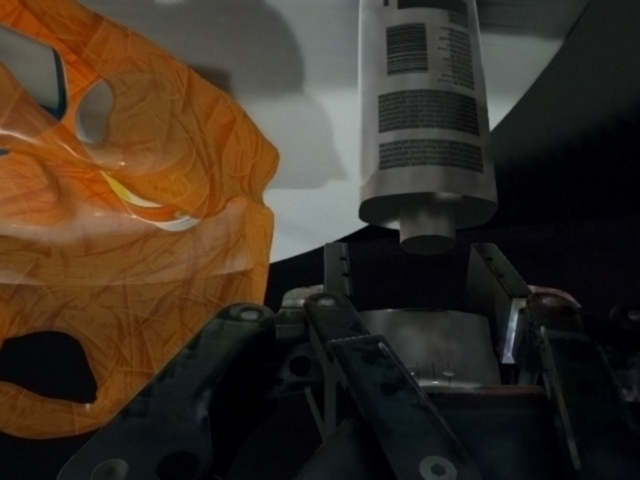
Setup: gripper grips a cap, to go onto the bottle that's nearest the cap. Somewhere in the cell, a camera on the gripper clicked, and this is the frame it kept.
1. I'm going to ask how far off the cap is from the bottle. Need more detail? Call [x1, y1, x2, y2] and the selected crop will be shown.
[310, 220, 530, 440]
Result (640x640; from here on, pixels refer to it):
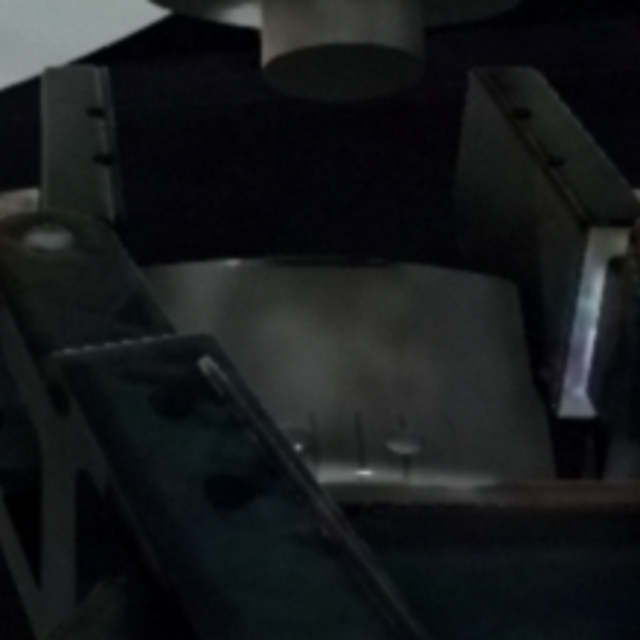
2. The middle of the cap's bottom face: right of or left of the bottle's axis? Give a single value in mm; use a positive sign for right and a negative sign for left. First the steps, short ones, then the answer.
Leading end at (299, 308), bottle at (343, 73)
Gap along the axis ≈ 26.9 mm
Pushed straight on, it lands at (291, 74)
Its miss has a component of 52.3 px left
Scale that way ≈ 9.0 px/mm
Offset = 52.3 / 9.0 = 5.8 mm
=> -5.8
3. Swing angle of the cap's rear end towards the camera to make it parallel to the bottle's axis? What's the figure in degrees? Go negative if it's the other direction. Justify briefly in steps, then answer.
If it were straight, the cap would be seen about 77° from end-on
It's seen about 70° from end-on
Its rear end leans 77 - 70 = 7° closer to the camera, so its leading end points farther from the camera
=> -7
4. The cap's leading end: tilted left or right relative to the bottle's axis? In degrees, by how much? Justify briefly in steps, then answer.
Leading end at (299, 308)
10 mm back along its center line: (306, 401)
If it were straight, that would be at (303, 404)
The difference has a component of 3.4 px right
At about 9.8 px/mm, that's 3.4 / 9.8 = 0.3 mm
Its rear end leans asin(0.3 / 10) = 2° that way, so its leading end points left
=> left, 2°
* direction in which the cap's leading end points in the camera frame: [0.02, -0.87, 0.49]
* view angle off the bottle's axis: 69°
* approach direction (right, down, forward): [0.03, -0.93, 0.38]
